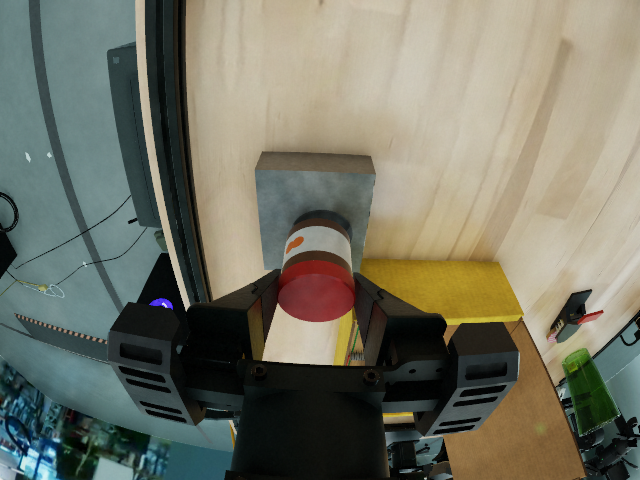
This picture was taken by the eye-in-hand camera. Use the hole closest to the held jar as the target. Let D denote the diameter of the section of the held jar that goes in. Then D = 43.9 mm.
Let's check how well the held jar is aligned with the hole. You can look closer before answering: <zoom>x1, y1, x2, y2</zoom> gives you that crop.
<zoom>240, 160, 420, 340</zoom>
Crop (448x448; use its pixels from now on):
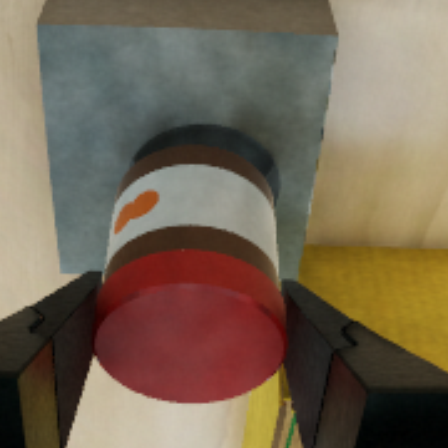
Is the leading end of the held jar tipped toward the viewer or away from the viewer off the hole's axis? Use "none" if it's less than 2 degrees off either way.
none
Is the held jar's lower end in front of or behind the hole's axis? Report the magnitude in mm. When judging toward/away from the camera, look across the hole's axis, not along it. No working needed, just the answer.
In front, 2 mm
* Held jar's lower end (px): (194, 202)
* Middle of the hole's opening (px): (203, 187)
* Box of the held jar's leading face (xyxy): [118, 141, 271, 256]
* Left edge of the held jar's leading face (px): (117, 200)
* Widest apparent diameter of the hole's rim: 154 px
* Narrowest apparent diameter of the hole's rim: 119 px
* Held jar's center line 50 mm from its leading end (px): (189, 345)
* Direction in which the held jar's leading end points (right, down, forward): [0.02, -0.67, 0.75]
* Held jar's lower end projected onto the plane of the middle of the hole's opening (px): (195, 181)
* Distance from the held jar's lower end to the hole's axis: 3 mm
